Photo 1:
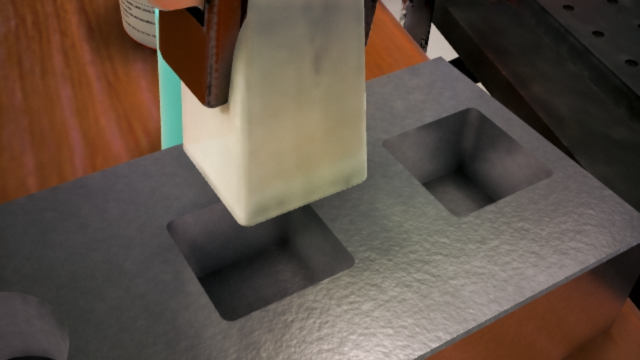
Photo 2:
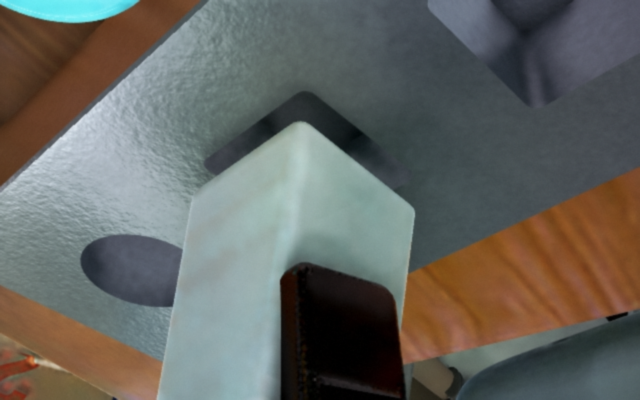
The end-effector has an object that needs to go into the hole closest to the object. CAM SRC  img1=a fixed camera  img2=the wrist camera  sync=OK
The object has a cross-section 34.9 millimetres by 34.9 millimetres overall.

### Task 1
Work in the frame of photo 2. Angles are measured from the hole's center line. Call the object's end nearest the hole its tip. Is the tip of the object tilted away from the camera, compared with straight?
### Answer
Yes
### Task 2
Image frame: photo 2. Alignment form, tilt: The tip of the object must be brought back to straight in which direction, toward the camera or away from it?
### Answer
The tip must be brought back 2° toward the camera.
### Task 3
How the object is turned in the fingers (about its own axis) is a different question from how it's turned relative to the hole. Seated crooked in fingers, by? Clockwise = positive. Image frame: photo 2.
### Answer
+7°
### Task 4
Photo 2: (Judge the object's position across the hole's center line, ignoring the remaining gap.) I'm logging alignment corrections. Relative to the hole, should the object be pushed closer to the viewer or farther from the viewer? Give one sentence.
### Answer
It should be pushed farther from the viewer.
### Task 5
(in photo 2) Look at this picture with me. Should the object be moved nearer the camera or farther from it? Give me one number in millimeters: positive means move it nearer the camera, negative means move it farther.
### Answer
-10.5 mm
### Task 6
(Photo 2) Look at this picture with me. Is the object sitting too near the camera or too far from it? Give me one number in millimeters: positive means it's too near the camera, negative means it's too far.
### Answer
+10.5 mm
